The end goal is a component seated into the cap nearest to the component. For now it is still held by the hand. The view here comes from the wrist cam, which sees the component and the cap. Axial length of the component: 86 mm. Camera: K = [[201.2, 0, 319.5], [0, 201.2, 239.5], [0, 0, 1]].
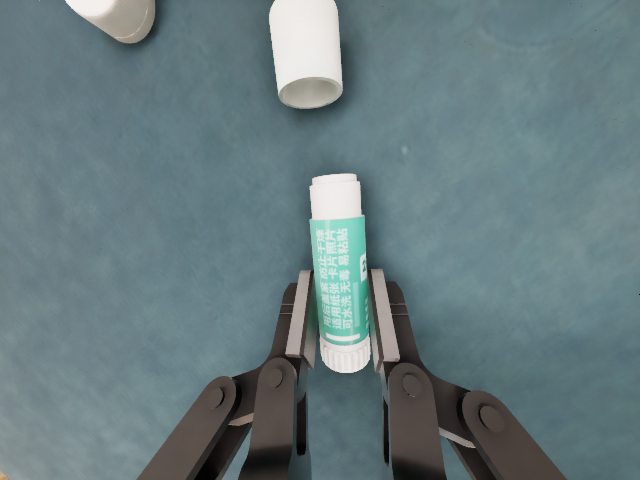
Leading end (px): (334, 177)
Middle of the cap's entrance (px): (310, 95)
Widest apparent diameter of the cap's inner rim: 56 px
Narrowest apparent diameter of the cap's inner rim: 27 px
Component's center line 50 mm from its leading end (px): (341, 287)
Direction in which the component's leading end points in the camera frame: [-0.08, -0.98, -0.18]
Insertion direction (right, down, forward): [-0.10, -0.97, -0.22]
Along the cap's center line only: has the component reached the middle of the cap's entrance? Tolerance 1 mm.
No
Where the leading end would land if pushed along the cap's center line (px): (327, 92)
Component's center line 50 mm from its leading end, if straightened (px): (342, 285)
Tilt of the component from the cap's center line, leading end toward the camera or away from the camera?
Away
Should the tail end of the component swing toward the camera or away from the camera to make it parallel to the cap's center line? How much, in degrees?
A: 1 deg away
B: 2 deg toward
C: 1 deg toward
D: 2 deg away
D
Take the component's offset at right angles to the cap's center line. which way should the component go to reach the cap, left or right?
left
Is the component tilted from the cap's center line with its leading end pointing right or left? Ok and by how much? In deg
Right, 1 deg
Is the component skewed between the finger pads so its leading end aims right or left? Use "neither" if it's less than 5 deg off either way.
neither
